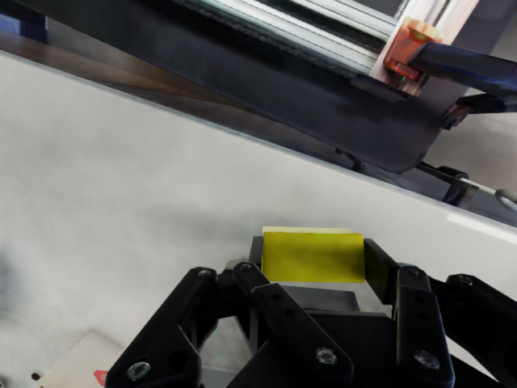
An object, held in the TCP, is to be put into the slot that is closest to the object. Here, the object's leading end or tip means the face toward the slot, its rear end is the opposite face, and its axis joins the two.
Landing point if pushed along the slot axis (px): x=308, y=299
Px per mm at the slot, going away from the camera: 1.0
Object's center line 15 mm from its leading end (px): x=309, y=252

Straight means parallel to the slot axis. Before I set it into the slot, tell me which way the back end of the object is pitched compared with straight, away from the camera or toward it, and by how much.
Away from the camera by 17°
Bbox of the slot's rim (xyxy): [258, 283, 364, 325]

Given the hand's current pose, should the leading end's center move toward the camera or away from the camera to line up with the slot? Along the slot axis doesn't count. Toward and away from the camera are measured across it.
Toward
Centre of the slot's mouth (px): x=309, y=302

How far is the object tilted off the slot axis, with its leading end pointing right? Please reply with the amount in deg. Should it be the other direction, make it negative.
1
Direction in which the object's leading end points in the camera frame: [-0.02, 1.00, -0.02]
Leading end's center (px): x=309, y=275

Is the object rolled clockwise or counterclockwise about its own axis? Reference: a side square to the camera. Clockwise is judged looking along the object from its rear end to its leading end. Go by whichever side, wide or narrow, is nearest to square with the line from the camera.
Counterclockwise

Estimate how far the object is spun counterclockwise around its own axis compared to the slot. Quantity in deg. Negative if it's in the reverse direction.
9
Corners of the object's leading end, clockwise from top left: x=262, y=267, x=349, y=270, x=366, y=284, x=262, y=281
